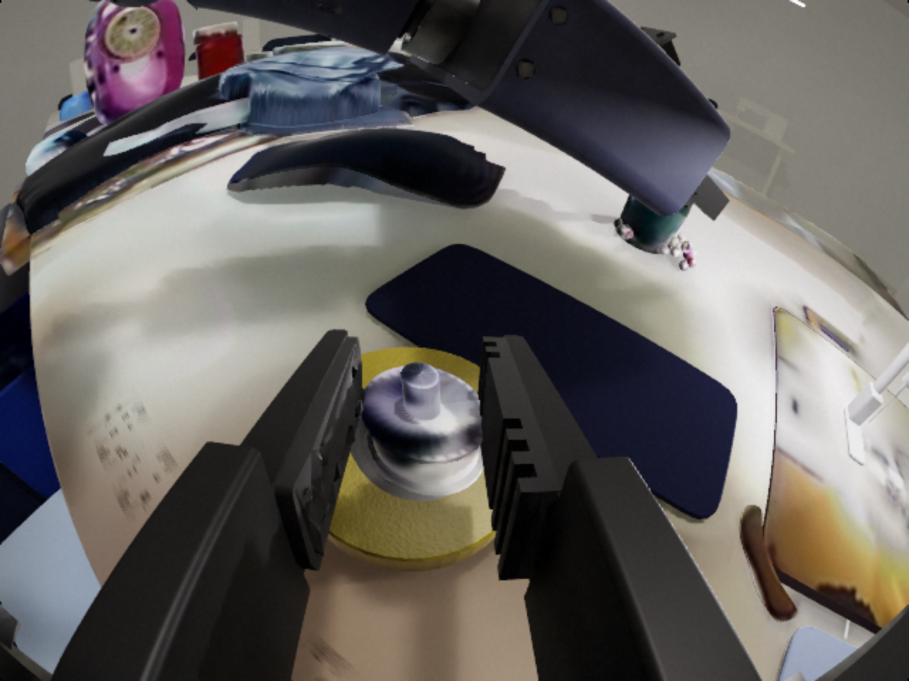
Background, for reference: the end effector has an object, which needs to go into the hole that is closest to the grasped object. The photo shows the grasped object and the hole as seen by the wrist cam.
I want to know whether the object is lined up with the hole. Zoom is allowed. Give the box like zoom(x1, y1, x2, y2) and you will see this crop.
zoom(210, 230, 620, 640)
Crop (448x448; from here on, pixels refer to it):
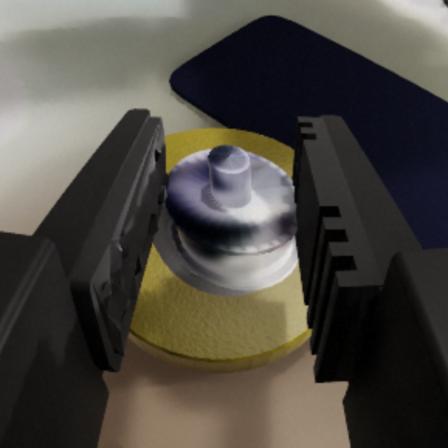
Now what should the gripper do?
Tilt the object's back end 3° right and 11° to the near side, pivoting on its bottom. Move the object 3.4 mm left and 14.7 mm to the far side. Then guide it straight in.
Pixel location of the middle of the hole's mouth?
[218, 226]
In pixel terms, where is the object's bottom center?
[235, 233]
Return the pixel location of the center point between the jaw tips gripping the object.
[233, 157]
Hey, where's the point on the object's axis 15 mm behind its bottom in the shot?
[234, 168]
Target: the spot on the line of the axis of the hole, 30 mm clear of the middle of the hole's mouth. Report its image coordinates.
[220, 143]
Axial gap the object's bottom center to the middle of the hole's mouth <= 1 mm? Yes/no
No
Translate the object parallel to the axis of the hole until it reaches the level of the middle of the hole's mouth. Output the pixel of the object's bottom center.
[230, 284]
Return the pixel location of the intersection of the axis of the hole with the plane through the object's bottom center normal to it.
[219, 166]
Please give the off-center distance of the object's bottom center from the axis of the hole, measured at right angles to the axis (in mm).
15.1 mm
